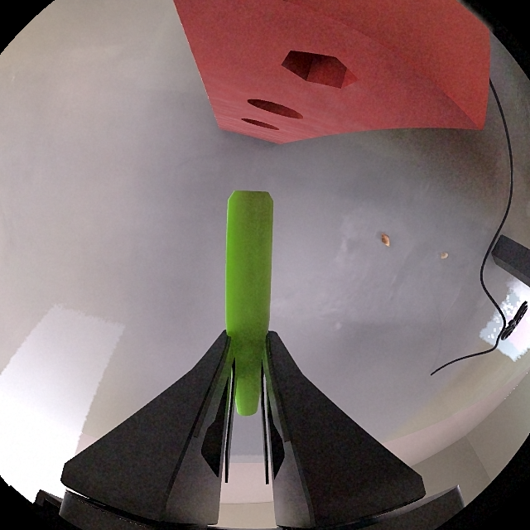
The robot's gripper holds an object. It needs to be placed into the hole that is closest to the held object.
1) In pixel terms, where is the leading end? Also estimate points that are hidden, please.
(251, 191)

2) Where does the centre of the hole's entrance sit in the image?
(275, 109)

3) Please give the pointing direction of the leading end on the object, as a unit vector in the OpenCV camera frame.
[0.04, -0.96, -0.29]

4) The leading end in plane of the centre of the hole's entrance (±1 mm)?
No

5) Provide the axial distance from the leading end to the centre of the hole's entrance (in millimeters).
30.6 mm

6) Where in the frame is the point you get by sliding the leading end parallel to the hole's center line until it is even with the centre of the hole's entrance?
(275, 106)

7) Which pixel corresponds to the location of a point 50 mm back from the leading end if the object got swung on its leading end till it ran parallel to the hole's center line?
(222, 309)

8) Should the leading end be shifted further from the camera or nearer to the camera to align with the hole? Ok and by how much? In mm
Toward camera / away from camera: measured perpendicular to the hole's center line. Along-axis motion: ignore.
Further, 3.4 mm

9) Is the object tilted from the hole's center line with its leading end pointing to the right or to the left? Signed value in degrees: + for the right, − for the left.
-13

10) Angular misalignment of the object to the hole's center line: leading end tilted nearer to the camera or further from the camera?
Further

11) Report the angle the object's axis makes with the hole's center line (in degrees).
15°
